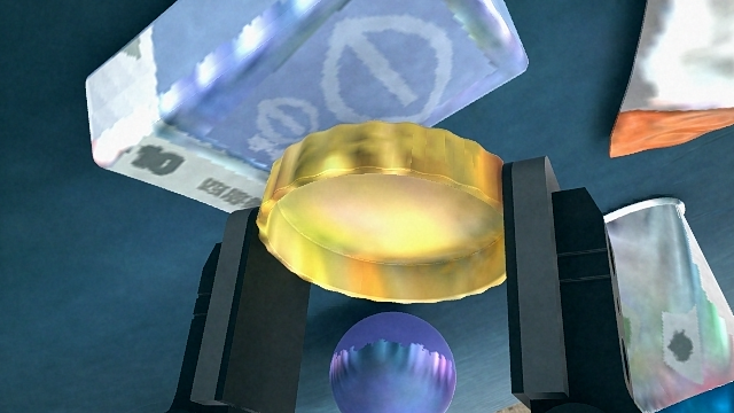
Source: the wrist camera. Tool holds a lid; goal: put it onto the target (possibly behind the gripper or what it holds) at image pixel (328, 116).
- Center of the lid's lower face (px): (393, 201)
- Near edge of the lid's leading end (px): (373, 117)
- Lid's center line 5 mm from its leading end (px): (391, 224)
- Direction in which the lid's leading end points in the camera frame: [0.11, -0.84, 0.54]
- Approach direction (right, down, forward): [-0.31, -0.83, 0.47]
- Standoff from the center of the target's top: 0.0184 m
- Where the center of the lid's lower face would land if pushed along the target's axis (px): (364, 127)
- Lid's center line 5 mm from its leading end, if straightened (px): (402, 224)

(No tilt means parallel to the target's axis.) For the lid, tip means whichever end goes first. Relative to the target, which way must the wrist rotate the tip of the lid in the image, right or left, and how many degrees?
Left, 23 degrees

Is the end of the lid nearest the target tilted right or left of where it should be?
right

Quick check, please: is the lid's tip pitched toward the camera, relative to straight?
No

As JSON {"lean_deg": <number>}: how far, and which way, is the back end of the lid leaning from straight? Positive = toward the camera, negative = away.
{"lean_deg": 8}

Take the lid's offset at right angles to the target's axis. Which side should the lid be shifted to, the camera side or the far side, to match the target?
The camera side, 7.6 mm.

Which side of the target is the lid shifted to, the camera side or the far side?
The far side, 7.6 mm.
